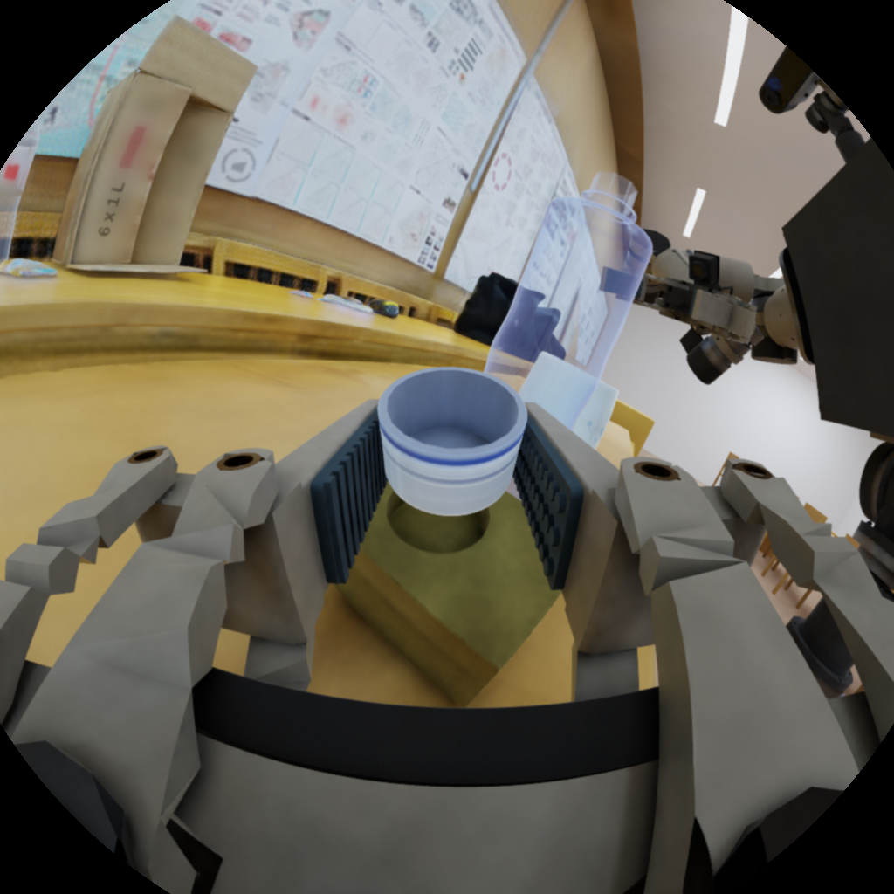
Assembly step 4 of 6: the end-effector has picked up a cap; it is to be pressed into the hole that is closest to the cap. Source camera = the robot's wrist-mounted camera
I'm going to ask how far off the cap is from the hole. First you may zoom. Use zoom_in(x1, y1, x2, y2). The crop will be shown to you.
zoom_in(250, 350, 620, 720)
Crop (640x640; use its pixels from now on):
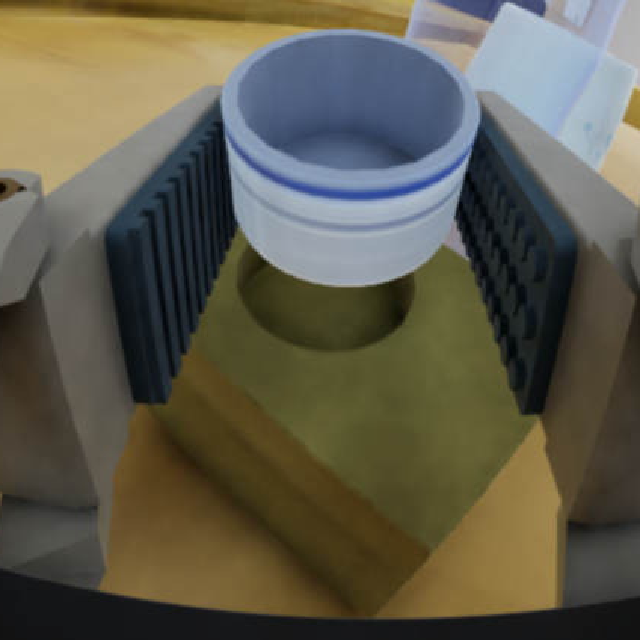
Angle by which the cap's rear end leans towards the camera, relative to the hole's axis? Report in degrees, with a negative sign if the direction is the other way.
4
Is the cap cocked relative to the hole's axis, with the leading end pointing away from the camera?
Yes
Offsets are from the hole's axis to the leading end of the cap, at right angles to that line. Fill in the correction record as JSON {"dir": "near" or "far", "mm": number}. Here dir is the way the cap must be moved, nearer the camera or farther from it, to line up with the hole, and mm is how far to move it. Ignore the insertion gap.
{"dir": "far", "mm": 14.9}
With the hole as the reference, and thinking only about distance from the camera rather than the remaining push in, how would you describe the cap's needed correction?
Further from the camera
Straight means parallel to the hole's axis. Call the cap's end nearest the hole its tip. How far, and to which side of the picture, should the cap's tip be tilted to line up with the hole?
3° to the left
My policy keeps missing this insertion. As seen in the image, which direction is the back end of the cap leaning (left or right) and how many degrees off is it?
Left, 3 degrees
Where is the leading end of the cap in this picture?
[344, 204]
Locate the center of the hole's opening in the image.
[326, 277]
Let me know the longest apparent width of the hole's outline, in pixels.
179
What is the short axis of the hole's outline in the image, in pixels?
134
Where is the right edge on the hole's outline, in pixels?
[414, 289]
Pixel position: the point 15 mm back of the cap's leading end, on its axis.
[349, 127]
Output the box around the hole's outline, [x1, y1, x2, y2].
[236, 215, 414, 351]
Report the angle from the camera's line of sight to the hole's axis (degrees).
41
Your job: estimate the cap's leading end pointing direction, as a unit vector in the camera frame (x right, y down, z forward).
[-0.04, 0.74, 0.68]
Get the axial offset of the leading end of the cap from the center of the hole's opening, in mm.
34.2
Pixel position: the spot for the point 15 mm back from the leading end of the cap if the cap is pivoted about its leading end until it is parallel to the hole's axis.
[356, 123]
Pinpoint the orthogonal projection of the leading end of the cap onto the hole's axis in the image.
[345, 145]
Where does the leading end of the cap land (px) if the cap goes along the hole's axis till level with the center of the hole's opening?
[323, 335]
